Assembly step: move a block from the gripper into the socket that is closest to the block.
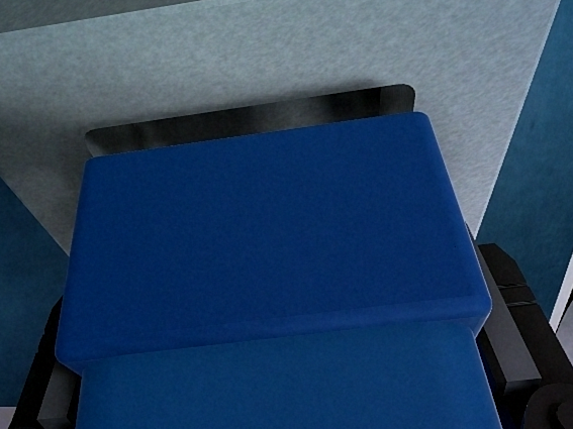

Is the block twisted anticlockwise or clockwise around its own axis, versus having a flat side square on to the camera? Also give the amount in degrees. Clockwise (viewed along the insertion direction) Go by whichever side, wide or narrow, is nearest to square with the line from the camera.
4° anticlockwise
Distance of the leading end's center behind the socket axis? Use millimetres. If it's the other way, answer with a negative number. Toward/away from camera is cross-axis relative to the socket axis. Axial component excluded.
-4.5
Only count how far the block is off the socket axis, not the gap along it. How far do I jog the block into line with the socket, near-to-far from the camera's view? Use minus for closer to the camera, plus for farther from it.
+4.5 mm
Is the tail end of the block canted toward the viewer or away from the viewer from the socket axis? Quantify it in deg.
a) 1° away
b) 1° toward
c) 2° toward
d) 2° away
d
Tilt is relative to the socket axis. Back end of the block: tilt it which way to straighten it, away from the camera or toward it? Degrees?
Toward the camera, 2°
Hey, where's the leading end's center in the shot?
(271, 224)
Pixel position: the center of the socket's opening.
(265, 204)
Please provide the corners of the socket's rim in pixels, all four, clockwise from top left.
(77, 131), (417, 81), (394, 255), (169, 283)
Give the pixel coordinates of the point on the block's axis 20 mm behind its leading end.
(279, 306)
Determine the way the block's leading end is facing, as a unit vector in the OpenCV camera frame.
[-0.06, -0.81, 0.58]
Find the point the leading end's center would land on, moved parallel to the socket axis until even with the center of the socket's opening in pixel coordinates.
(268, 193)
